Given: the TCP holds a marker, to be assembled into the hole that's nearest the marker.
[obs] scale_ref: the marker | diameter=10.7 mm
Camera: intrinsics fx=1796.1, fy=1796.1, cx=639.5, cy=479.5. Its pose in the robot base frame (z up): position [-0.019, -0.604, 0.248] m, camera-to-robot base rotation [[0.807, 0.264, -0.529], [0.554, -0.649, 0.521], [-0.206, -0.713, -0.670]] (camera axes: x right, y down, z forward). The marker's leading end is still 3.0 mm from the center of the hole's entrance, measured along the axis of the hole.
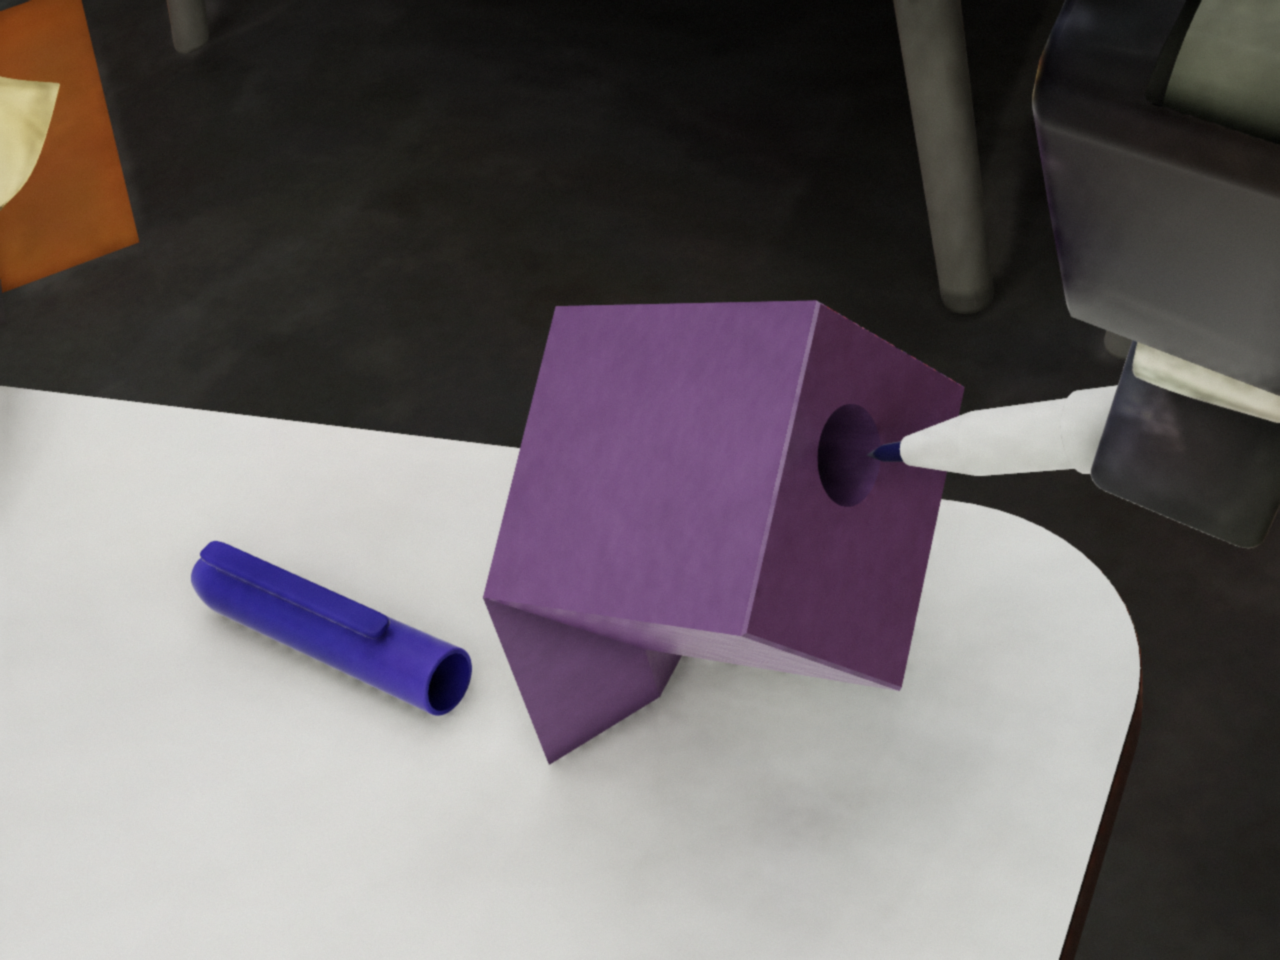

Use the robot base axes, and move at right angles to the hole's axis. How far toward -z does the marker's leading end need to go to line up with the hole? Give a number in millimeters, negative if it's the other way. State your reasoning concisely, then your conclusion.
Move toward the bottom of the picture ≈ 0.1 mm, along [0.21, -0.67, -0.71]
Move further from the camera ≈ 0.2 mm, along [0.19, 0.74, -0.64]
z: 0.1 × -0.71 + 0.2 × -0.64 = -0.2 mm
=> 0.2

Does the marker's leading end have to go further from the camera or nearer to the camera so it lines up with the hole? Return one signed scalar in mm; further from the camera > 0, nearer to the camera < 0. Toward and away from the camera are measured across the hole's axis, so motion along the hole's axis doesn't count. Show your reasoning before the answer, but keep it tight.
Leading end at [866, 455], hole at [849, 455]
Gap along the axis ≈ 3.0 mm
Pushed straight in, it lands at [848, 454]
Its miss has a component of 1.1 px nearer to the camera
Scale that way ≈ 4.34 px/mm
Offset = 1.1 / 4.34 = 0.3 mm
=> 0.3

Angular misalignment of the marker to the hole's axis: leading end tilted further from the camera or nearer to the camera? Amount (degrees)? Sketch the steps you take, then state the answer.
If it were straight, the marker would be seen about 53° from end-on
It's seen about 55° from end-on
Its back end leans 55 - 53 = 2° further from the camera, so its leading end points nearer to the camera
=> 2° nearer

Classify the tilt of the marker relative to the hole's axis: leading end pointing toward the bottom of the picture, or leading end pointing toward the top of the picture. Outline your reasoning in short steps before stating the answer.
Leading end at [866, 455]
30 mm back along its center line: [1056, 434]
If it were straight, that would be at [1053, 465]
The difference has a component of 30.7 px toward the top of the picture
At about 7.78 px/mm, that's 30.7 / 7.78 = 3.9 mm
Its back end leans asin(3.9 / 30) = 7° that way, so its leading end points toward the bottom of the picture
=> down

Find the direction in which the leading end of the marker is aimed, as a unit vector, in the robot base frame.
[-0.93, -0.10, -0.36]

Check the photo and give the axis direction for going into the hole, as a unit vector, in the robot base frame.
[-0.96, 0.00, -0.28]
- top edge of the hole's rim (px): [852, 403]
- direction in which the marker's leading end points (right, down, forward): [-0.73, 0.08, 0.68]
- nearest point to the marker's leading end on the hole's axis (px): [867, 456]
